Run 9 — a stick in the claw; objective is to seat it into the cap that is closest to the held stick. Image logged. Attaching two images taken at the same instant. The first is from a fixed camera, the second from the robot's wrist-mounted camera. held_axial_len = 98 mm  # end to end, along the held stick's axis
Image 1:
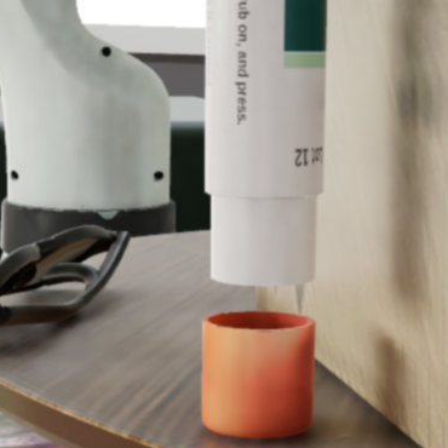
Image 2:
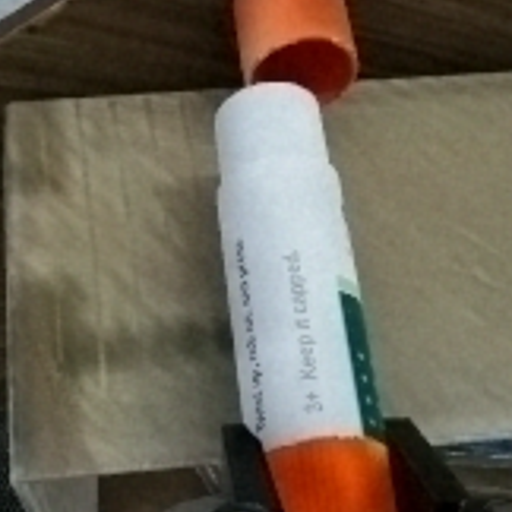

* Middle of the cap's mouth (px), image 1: (258, 320)
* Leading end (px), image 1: (263, 277)
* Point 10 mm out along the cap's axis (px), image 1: (259, 277)
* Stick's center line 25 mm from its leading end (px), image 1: (264, 166)
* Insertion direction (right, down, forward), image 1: [-0.02, 0.99, 0.15]
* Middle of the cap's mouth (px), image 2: (301, 78)
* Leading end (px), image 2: (266, 118)
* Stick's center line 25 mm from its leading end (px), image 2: (280, 212)
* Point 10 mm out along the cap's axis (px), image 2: (308, 113)
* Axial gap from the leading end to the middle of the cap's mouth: 12 mm
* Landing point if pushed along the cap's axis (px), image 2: (259, 76)
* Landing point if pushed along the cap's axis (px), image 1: (262, 328)
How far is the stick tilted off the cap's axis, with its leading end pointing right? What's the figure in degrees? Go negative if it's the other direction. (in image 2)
+1
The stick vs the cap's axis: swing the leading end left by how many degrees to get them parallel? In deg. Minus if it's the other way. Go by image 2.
+1
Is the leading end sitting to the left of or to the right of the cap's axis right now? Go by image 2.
Left
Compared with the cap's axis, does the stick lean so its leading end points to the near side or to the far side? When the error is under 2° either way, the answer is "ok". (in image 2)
ok
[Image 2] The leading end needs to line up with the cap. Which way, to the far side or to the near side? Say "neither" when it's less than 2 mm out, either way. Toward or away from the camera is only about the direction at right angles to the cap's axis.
Far side
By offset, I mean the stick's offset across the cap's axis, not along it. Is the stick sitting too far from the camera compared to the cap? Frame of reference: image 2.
No
